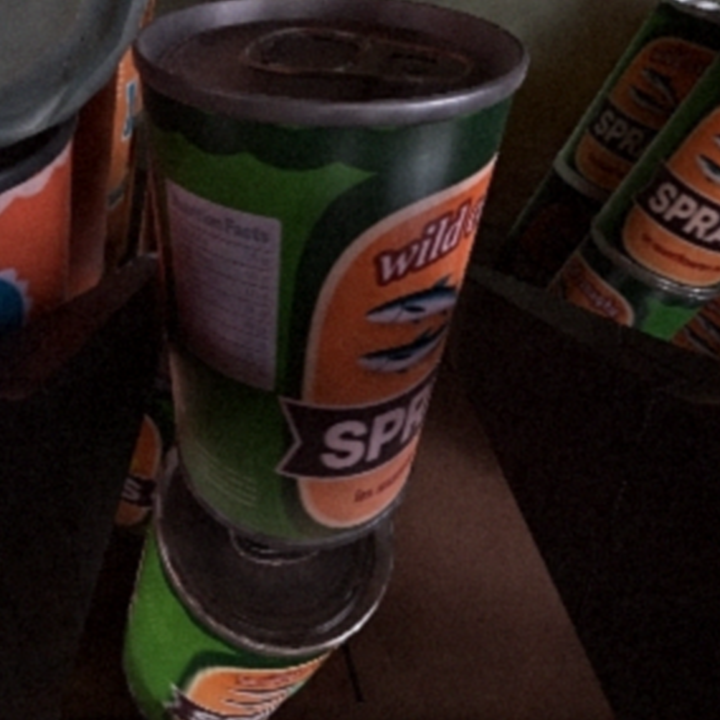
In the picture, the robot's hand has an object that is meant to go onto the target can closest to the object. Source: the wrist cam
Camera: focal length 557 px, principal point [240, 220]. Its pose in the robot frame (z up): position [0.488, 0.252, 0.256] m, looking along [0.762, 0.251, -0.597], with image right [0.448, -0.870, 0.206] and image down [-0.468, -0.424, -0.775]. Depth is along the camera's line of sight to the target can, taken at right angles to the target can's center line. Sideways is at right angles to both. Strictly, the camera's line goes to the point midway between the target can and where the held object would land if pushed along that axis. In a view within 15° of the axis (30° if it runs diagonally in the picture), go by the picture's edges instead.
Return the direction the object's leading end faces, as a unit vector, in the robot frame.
[0.03, -0.22, -0.98]
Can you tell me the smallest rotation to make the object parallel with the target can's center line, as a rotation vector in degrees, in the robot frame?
[13, 2, 0]
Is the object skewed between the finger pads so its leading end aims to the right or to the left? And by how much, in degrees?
0°
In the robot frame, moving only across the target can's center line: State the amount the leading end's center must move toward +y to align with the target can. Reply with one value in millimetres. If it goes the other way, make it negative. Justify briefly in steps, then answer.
Move to the right ≈ 4.0 mm, along [-0.01, -1.00, 0.00]
Move away from the viewer ≈ -12.4 mm, along [1.00, -0.01, 0.00]
y: 4.0 × -1.0 + -12.4 × -0.01 = -3.9 mm
Answer: -3.9
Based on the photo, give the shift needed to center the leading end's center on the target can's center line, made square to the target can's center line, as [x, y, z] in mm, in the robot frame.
[-12.4, -3.8, 0.0]
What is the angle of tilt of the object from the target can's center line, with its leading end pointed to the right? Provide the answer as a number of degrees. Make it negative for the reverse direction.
13
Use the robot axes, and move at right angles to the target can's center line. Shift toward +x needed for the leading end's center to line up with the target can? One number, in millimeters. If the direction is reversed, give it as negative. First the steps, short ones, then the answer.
Move to the right ≈ 4.0 mm, along [-0.01, -1.00, 0.00]
Move away from the viewer ≈ -12.4 mm, along [1.00, -0.01, 0.00]
x: 4.0 × -0.01 + -12.4 × 1.0 = -12.4 mm
Answer: -12.4
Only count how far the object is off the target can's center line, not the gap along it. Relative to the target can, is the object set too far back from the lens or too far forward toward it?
Too far back from the lens, 12.4 mm.
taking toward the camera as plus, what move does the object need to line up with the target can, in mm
+12.4 mm
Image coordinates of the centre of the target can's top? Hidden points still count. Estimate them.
[276, 504]
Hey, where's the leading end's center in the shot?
[293, 429]
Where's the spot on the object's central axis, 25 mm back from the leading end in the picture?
[298, 352]
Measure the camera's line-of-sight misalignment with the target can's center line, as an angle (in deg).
29
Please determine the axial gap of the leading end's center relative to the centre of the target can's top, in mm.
8.8
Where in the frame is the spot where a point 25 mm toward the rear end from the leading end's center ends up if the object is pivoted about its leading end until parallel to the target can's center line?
[325, 361]
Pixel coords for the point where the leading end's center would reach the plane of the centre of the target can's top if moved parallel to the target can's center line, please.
[283, 450]
